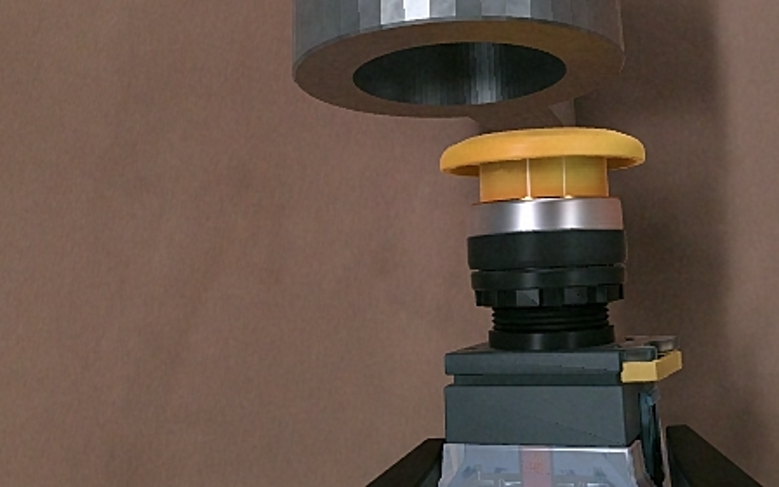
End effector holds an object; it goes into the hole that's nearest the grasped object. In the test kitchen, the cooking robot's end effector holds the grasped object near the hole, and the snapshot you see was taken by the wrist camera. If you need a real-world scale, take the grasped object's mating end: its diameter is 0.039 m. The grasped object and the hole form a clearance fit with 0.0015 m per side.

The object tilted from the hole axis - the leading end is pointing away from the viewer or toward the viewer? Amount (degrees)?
5° toward
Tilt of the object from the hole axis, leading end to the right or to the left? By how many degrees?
1° right
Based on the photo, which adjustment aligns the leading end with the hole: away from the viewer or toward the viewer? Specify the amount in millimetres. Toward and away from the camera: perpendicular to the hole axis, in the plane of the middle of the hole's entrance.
0 mm
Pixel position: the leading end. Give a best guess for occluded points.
(541, 135)
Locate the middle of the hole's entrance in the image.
(460, 77)
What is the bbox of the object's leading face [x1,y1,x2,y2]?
[455, 121, 627, 146]
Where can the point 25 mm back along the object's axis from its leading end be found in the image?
(548, 267)
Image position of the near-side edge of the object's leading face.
(544, 122)
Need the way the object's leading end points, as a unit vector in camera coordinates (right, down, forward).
[-0.05, -0.98, 0.21]
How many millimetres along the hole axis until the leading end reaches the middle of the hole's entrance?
13 mm
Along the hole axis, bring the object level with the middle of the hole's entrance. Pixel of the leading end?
(536, 72)
